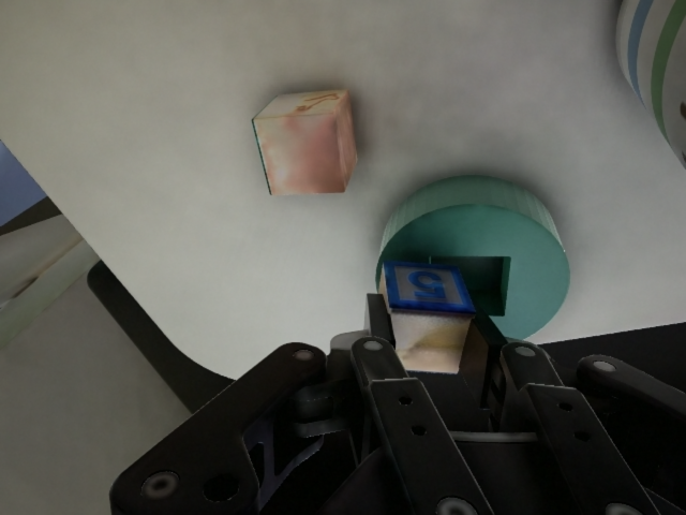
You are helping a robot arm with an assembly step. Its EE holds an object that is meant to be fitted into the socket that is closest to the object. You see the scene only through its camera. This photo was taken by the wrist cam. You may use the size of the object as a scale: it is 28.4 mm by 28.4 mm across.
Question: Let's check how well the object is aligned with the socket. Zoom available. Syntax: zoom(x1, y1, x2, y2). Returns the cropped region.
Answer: zoom(250, 140, 590, 480)
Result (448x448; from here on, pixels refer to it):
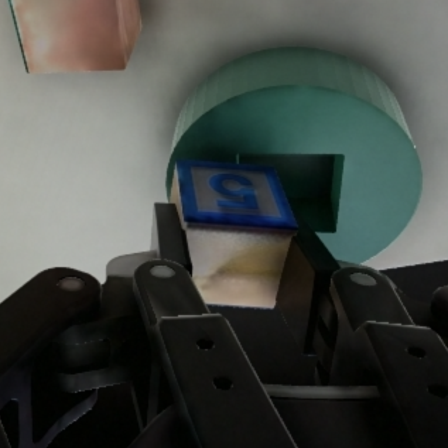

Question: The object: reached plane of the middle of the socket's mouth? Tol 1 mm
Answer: No

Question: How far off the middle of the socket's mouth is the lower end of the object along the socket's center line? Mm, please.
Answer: 6.6 mm

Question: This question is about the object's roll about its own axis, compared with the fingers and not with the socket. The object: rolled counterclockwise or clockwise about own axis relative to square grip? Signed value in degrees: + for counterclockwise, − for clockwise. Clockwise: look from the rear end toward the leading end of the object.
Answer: -2.2

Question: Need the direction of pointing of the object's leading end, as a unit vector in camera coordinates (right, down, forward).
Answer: [0.01, -0.52, 0.86]

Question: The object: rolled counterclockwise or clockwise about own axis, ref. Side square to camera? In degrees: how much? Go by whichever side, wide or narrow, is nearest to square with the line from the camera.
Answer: 19.9° clockwise

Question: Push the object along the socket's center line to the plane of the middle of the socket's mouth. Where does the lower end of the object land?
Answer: (218, 188)

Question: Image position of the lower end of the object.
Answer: (217, 202)

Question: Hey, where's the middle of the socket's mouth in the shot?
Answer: (287, 194)

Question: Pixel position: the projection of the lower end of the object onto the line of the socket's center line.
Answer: (288, 208)

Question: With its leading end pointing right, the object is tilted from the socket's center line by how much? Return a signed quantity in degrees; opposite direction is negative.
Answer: -10.8

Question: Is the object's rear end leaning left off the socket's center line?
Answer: No

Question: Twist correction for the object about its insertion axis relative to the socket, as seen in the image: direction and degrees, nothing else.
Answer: counterclockwise 11.6°

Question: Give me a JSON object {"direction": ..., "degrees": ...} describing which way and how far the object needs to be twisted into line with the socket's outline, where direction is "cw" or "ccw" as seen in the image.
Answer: {"direction": "ccw", "degrees": 11.6}

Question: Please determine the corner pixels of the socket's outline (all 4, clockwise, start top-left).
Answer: (236, 153), (344, 154), (335, 233), (237, 229)

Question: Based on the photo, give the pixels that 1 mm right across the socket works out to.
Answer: 3.5

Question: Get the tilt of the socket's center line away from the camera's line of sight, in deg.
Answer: 38.9

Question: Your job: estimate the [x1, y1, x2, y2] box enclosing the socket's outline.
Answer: [236, 153, 344, 233]

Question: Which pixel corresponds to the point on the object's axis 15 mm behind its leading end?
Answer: (224, 234)

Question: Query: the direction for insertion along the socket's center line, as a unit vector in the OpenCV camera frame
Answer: [0.18, -0.58, 0.80]
